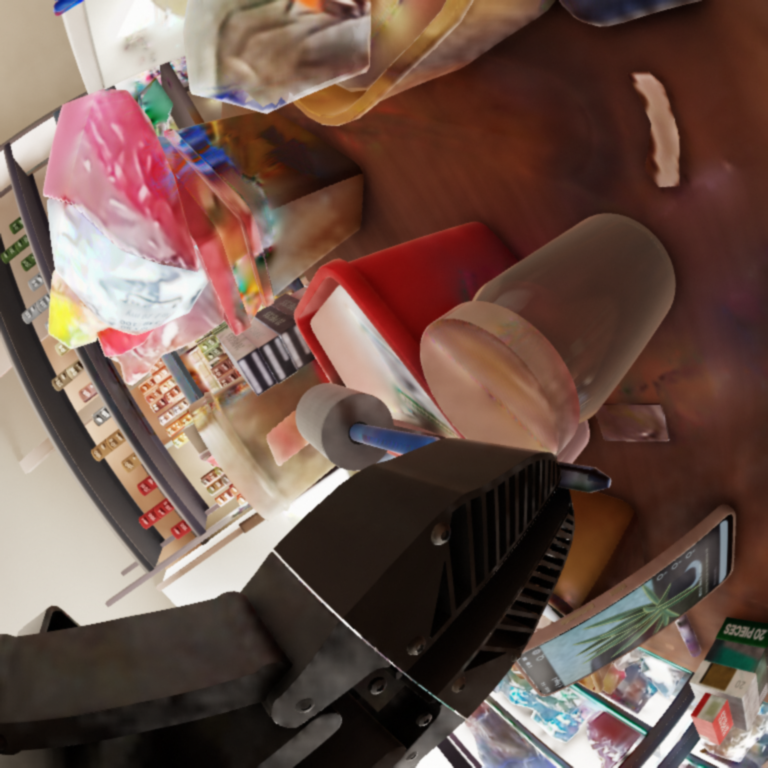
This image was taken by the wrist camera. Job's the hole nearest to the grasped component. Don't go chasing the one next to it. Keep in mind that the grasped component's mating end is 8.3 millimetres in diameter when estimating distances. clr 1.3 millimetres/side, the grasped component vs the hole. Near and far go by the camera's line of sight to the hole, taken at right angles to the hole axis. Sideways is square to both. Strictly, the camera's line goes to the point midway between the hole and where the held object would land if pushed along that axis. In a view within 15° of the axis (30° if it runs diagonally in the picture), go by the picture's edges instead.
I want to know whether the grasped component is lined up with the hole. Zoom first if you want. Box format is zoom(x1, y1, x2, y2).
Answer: zoom(300, 390, 400, 490)
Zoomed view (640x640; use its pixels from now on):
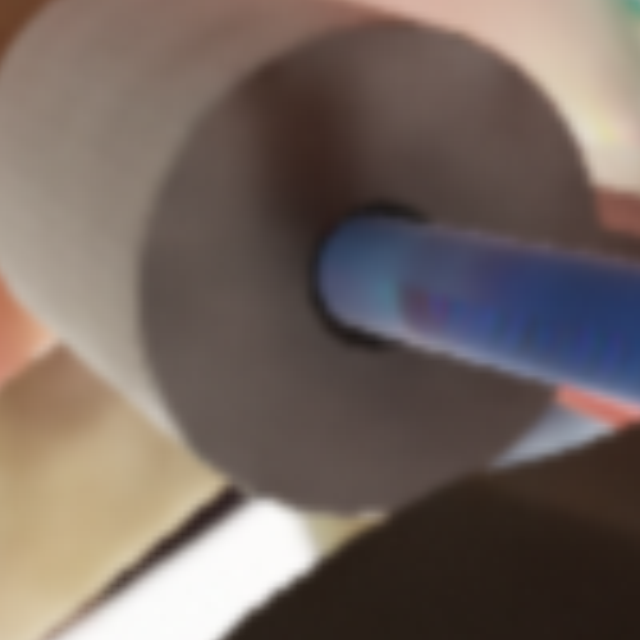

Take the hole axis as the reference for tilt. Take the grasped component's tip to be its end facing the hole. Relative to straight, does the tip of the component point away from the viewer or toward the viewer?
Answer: toward

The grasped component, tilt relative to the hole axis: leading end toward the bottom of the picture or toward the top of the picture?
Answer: down

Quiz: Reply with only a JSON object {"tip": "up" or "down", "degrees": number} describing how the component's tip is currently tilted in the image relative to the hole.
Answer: {"tip": "down", "degrees": 8}

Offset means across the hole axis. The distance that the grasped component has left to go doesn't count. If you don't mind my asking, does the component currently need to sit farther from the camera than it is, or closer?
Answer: farther

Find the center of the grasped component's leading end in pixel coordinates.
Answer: [350, 267]

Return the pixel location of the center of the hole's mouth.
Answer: [379, 276]

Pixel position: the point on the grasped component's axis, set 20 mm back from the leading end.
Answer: [508, 303]

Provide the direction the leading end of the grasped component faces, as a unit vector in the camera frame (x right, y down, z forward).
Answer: [-0.57, -0.01, 0.82]

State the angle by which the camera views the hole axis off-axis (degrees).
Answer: 27°

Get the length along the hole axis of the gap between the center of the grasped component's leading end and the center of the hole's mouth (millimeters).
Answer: 0.9 mm

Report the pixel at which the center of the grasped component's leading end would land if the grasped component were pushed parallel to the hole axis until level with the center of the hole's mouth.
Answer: [345, 264]
